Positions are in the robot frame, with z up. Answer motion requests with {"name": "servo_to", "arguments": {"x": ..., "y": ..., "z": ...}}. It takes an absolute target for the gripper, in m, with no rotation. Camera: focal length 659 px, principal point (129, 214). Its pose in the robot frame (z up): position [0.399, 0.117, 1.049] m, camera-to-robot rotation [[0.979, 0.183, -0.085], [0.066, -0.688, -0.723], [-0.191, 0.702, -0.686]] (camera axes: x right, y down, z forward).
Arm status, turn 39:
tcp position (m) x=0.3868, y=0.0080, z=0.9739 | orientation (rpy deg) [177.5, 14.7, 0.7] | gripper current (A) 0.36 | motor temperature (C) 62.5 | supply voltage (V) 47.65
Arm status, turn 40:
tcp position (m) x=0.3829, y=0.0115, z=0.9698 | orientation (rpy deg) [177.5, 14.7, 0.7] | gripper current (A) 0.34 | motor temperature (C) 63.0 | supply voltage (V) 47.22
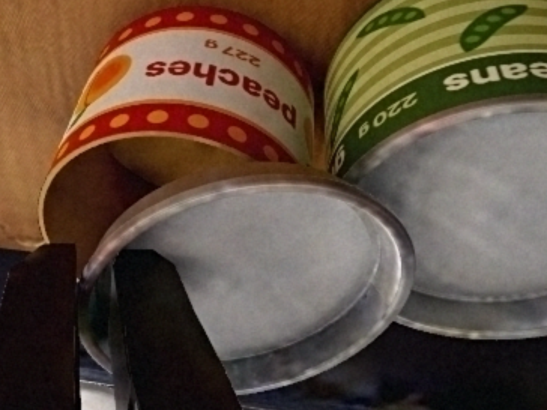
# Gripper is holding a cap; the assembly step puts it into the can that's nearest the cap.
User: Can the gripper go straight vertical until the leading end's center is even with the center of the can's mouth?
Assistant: {"name": "servo_to", "arguments": {"x": 0.3829, "y": 0.0115, "z": 0.9538}}
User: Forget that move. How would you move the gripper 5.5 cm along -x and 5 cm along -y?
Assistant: {"name": "servo_to", "arguments": {"x": 0.3279, "y": -0.0385, "z": 0.9698}}
